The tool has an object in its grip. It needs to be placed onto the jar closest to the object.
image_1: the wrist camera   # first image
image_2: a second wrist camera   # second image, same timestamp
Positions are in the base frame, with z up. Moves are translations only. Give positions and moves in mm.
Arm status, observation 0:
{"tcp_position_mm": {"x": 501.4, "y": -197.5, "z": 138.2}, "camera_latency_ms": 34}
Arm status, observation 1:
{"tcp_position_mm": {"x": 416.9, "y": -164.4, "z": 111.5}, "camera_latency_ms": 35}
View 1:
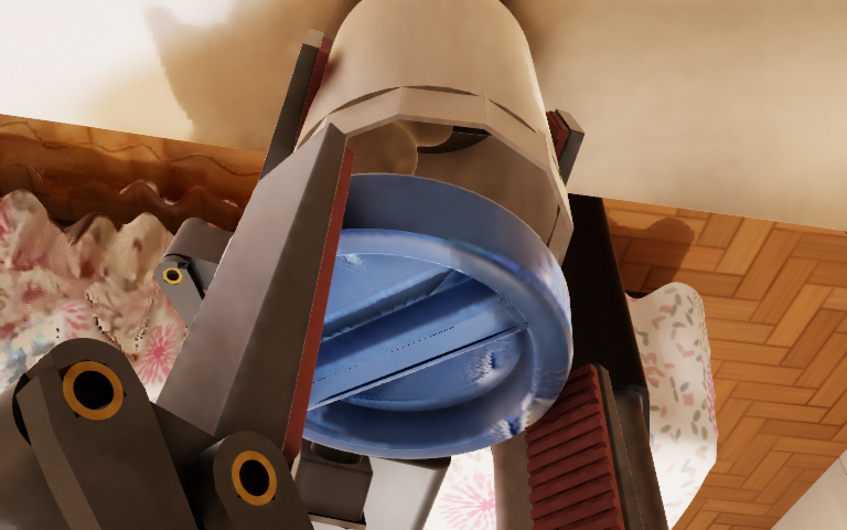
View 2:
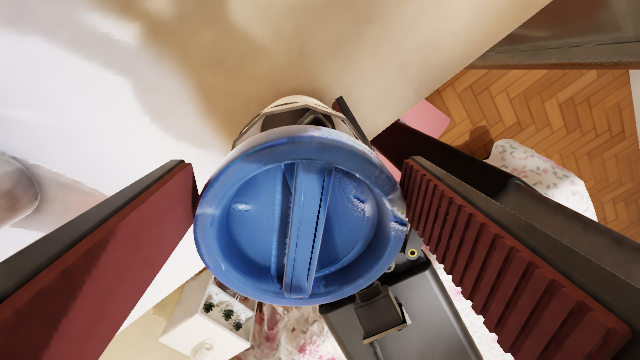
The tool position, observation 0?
{"x": 501.4, "y": -197.5, "z": 138.2}
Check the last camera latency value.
35 ms
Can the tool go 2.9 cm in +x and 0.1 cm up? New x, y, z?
{"x": 445.9, "y": -164.4, "z": 112.5}
